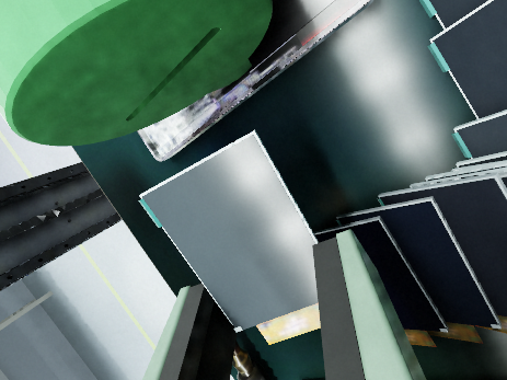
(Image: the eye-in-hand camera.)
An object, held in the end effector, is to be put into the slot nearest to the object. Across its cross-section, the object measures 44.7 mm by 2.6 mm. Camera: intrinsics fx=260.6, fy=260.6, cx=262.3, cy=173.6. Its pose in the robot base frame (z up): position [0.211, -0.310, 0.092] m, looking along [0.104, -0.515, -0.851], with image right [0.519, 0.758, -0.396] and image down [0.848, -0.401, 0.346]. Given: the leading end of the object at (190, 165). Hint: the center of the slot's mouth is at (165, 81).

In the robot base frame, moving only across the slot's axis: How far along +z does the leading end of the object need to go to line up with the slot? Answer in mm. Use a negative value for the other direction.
-3.3
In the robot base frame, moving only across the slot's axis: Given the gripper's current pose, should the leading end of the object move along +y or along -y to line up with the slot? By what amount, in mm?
+y, 6.3 mm
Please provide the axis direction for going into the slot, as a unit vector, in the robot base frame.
[-1.00, 0.00, 0.00]
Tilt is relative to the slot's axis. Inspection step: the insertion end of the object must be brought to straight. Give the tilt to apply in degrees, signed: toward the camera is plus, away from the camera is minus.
-6.3°
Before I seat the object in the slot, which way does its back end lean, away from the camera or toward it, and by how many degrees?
Away from the camera, by 6.3 degrees.
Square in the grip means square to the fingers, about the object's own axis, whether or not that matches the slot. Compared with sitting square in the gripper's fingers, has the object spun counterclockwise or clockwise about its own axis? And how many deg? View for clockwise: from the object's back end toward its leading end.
Clockwise, 7.8°
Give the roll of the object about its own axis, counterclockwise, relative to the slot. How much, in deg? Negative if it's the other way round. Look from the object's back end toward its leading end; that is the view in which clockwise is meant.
-17.5
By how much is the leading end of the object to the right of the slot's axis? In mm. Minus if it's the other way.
-6.9
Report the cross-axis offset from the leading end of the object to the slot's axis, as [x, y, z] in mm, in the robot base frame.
[0.0, 6.3, -3.3]
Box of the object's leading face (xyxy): [135, 128, 253, 197]
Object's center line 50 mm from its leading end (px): (272, 289)
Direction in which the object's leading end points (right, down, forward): [-0.50, -0.84, -0.21]
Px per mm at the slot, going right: 3.5
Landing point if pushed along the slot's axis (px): (145, 94)
